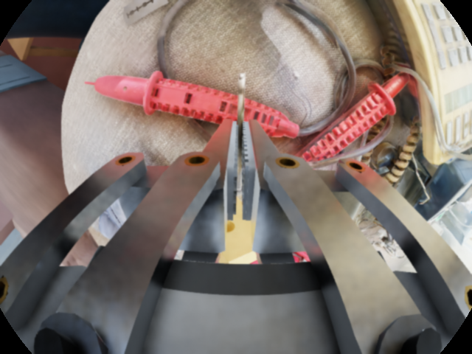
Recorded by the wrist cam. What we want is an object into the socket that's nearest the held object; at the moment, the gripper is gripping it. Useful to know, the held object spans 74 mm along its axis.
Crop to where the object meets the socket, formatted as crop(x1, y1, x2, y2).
crop(150, 130, 270, 250)
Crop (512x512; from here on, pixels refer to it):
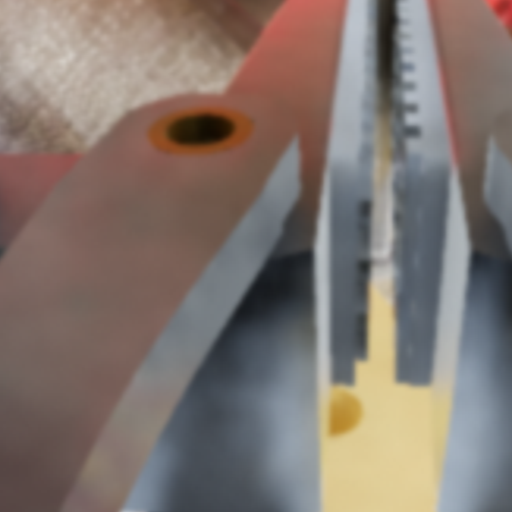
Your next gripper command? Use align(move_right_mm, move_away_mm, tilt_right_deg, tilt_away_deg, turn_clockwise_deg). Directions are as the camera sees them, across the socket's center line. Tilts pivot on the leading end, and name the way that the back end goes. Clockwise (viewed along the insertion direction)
align(-4.7, -0.4, 6, 1, 0)
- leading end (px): (377, 272)
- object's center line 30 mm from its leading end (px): (383, 90)
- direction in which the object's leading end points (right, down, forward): [-0.02, 0.86, 0.50]
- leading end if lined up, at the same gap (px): (346, 269)
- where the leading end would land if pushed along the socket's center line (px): (354, 412)
